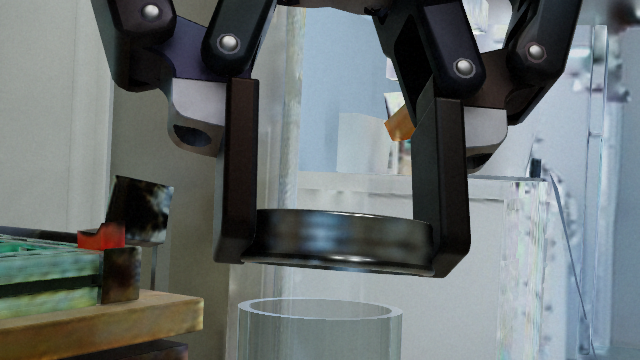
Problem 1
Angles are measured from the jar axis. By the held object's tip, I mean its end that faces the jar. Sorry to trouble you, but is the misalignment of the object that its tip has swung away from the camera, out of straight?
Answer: No
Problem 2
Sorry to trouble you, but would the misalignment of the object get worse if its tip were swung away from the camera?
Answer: No
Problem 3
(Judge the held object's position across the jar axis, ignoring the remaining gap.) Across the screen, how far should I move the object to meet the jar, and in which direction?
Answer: 3.4 mm to the left
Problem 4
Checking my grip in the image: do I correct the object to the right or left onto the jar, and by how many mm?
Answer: Left, 3.4 mm
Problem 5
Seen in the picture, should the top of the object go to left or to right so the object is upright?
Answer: left
